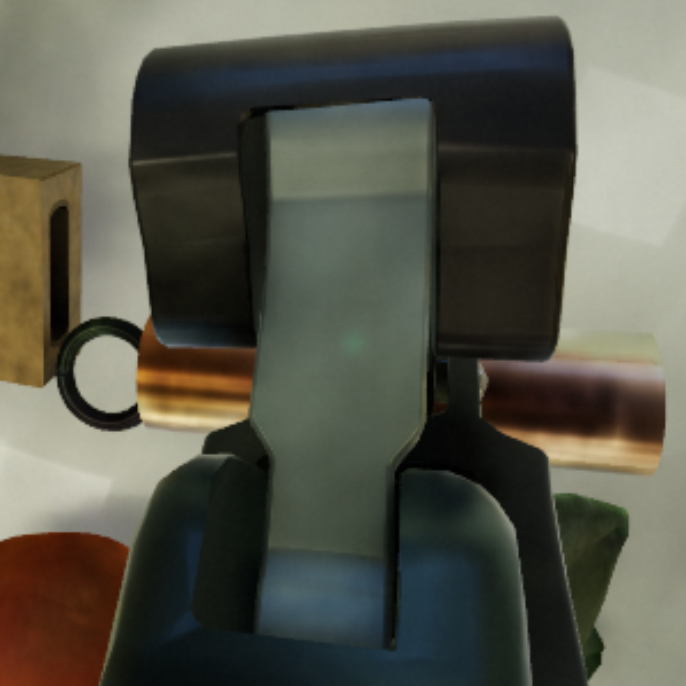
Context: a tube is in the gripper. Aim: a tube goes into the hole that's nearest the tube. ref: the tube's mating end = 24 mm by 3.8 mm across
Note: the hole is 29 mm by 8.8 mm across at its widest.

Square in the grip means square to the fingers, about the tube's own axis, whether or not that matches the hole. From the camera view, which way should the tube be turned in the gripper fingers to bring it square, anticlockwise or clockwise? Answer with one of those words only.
anticlockwise
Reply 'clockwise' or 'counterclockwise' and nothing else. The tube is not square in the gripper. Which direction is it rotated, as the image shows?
clockwise
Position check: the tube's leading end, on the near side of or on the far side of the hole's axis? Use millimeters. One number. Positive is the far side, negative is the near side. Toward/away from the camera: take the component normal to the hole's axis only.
4.4
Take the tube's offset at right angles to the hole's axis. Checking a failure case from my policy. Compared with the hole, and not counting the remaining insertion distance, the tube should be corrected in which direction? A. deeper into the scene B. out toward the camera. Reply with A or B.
B
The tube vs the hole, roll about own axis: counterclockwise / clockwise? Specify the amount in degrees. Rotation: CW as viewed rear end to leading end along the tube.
11° clockwise
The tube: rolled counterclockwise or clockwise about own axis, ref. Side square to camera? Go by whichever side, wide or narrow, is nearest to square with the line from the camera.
counterclockwise
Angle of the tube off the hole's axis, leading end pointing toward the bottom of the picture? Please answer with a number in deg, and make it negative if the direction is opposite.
5
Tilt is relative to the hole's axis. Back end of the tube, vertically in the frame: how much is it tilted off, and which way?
5°, up
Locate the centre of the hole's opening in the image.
[59, 274]
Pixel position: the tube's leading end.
[55, 370]
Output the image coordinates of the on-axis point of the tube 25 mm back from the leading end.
[169, 379]
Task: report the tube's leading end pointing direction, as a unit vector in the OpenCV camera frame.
[-0.95, -0.03, 0.31]
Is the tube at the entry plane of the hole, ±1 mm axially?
yes
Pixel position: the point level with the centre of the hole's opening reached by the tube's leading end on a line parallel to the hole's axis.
[52, 369]
